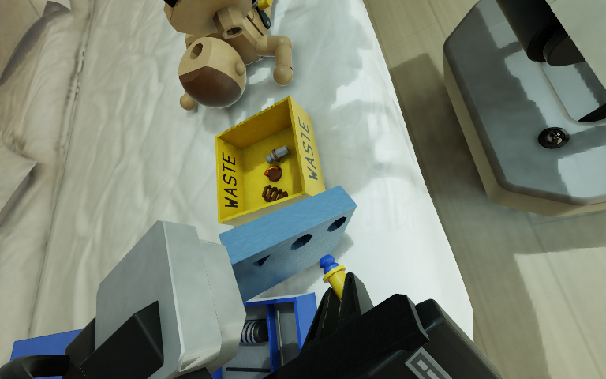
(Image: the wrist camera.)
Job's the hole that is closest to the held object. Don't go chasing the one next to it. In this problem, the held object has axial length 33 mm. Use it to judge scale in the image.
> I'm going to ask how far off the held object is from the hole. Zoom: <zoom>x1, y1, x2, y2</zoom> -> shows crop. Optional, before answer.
<zoom>280, 210, 380, 310</zoom>
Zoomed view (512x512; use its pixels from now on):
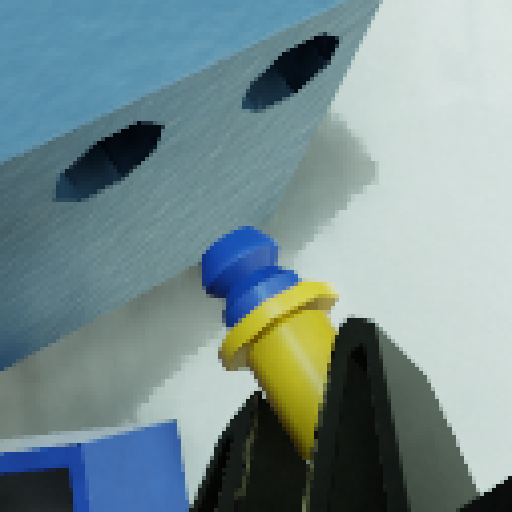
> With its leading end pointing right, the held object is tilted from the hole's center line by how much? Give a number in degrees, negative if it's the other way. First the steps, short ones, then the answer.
Leading end at (227, 245)
20 mm back along its center line: (298, 357)
If it were straight, that would be at (302, 356)
The difference has a component of 4.2 px left
At about 6.71 px/mm, that's 4.2 / 6.71 = 0.6 mm
Its back end leans asin(0.6 / 20) = 2° that way, so its leading end points right
Final answer: 2
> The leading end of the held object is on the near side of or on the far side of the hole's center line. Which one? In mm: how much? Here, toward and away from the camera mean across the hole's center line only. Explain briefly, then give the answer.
Leading end at (227, 245), hole at (109, 162)
Gap along the axis ≈ 20.8 mm
Pushed straight in, it lands at (156, 140)
Its miss has a component of 9.0 px to the far side
Scale that way ≈ 2.11 px/mm
Offset = 9.0 / 2.11 = 4.3 mm
Final answer: Far side, 4.3 mm
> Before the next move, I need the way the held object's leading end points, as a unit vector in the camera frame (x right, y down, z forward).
[-0.48, -0.68, 0.55]
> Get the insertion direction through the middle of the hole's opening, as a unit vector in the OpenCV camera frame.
[-0.52, -0.70, 0.50]
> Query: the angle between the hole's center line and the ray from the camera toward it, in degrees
70°
